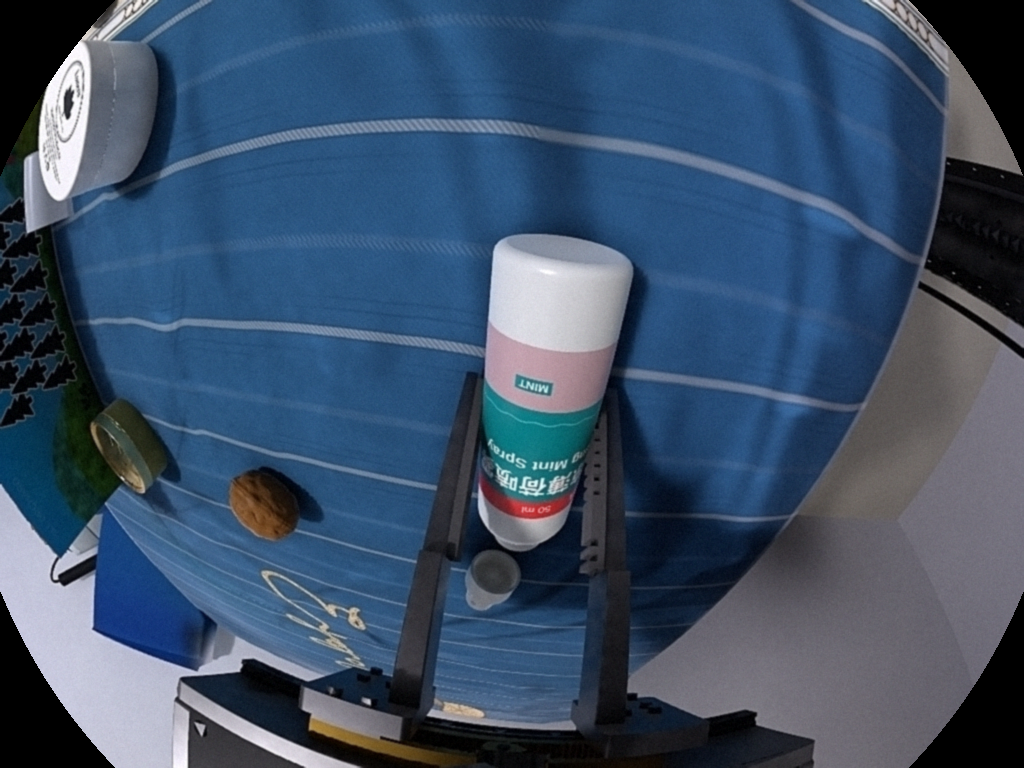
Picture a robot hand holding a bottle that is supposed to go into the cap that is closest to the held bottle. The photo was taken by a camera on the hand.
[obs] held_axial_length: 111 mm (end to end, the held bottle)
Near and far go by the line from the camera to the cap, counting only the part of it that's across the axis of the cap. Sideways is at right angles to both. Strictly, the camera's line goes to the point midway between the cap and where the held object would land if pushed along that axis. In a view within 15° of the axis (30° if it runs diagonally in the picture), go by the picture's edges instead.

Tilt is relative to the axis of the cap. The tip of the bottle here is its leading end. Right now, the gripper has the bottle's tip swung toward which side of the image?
Right

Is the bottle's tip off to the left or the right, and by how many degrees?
The right, 10.6°

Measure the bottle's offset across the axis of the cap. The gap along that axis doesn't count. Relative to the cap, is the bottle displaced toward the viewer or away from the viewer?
Away from the viewer

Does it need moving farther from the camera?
No.
